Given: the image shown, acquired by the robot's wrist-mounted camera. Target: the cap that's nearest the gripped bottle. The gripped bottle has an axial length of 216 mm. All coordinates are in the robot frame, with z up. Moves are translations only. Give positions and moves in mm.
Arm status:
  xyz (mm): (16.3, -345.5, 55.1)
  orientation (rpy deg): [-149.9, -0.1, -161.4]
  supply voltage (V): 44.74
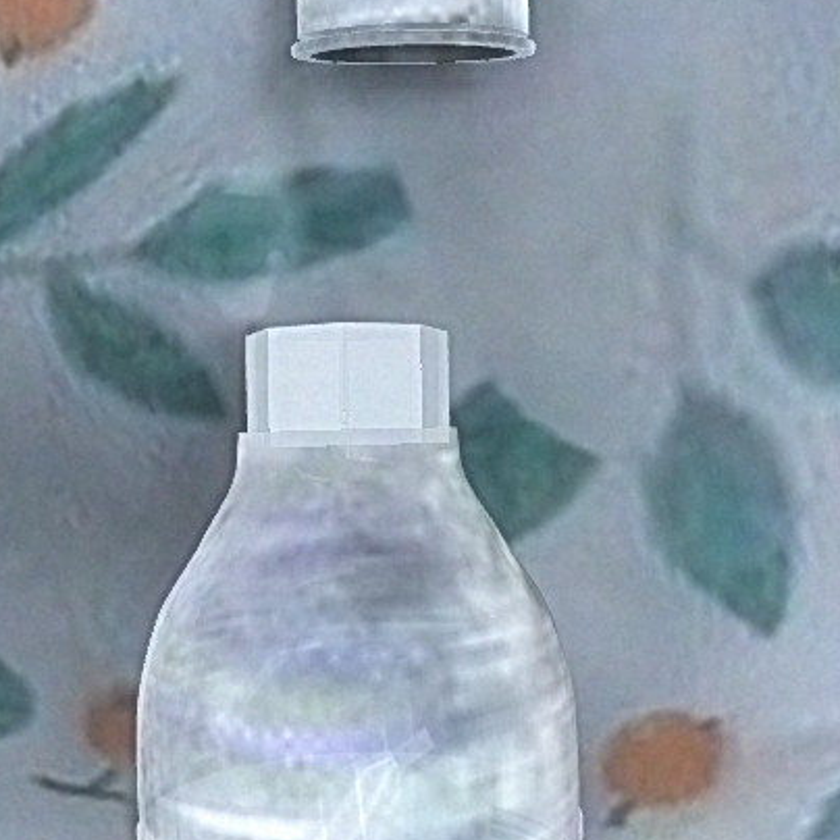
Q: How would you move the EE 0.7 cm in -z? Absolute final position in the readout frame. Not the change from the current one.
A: (16.3, -345.5, 48.1)
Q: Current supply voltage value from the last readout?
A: 44.74 V
